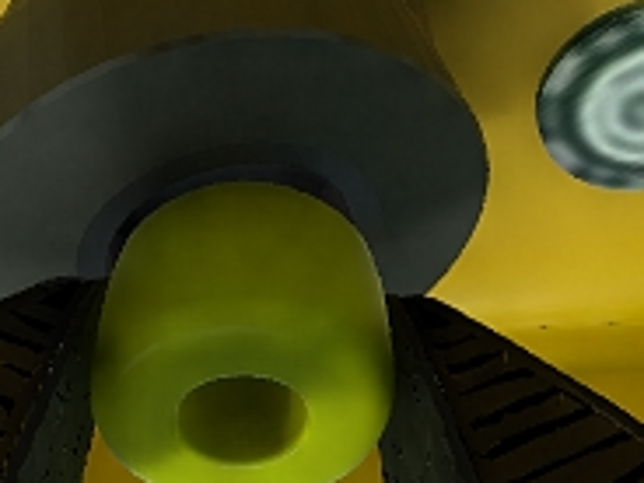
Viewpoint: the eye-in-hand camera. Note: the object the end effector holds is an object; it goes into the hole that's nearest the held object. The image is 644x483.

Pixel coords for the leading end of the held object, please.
[247, 274]
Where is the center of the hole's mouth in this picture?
[234, 253]
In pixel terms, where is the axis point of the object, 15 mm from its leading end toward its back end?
[243, 385]
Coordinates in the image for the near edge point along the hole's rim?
[214, 169]
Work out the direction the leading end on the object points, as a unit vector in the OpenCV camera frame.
[-0.04, -0.54, 0.84]
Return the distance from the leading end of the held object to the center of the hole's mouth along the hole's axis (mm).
8 mm
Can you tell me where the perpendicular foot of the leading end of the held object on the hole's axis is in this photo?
[248, 309]
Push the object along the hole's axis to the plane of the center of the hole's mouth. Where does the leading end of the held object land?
[233, 217]
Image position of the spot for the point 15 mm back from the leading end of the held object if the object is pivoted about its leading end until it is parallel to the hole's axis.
[278, 400]
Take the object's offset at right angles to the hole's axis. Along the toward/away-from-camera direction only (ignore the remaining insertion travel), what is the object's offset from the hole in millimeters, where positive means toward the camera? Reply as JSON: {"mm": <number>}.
{"mm": 7}
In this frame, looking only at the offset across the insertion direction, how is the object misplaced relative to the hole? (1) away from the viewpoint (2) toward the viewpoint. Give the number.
2
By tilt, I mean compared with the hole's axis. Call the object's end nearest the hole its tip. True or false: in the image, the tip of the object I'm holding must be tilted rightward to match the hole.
False
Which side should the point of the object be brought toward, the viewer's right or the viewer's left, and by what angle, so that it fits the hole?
The viewer's left, 11°
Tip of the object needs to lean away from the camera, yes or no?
No
